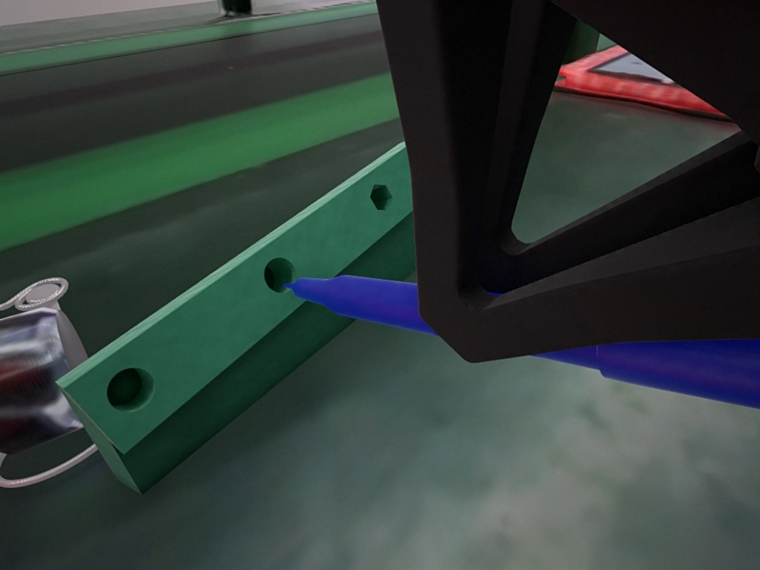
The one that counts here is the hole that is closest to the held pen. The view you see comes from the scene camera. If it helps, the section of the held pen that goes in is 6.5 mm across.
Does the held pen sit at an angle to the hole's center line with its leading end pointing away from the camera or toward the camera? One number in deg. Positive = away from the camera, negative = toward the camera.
-5
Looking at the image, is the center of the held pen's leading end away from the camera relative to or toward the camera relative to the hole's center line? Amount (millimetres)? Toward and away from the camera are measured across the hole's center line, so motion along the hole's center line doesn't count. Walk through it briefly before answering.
Leading end at (284, 285), hole at (280, 275)
Gap along the axis ≈ 3.6 mm
Pushed straight in, it lands at (278, 286)
Its miss has a component of 3.9 px toward the camera
Scale that way ≈ 2.99 px/mm
Offset = 3.9 / 2.99 = 1.3 mm
So: Toward, 1.3 mm
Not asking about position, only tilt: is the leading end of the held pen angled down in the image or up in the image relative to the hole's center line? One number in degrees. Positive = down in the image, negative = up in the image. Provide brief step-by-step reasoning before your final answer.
Leading end at (284, 285)
50 mm back along its center line: (410, 306)
If it were straight, that would be at (392, 265)
The difference has a component of 45.0 px down in the image
At about 4.55 px/mm, that's 45.0 / 4.55 = 9.9 mm
Its back end leans asin(9.9 / 50) = 11° that way, so its leading end points up in the image
So: -11
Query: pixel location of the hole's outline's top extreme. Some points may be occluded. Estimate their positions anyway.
(276, 257)
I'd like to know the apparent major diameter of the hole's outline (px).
36 px
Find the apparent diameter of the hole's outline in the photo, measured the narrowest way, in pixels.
32 px
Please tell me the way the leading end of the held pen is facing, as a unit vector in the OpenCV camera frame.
[-0.71, -0.09, 0.70]
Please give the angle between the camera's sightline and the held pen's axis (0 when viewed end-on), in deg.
34°
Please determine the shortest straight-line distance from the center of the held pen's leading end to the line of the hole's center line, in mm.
3.5 mm
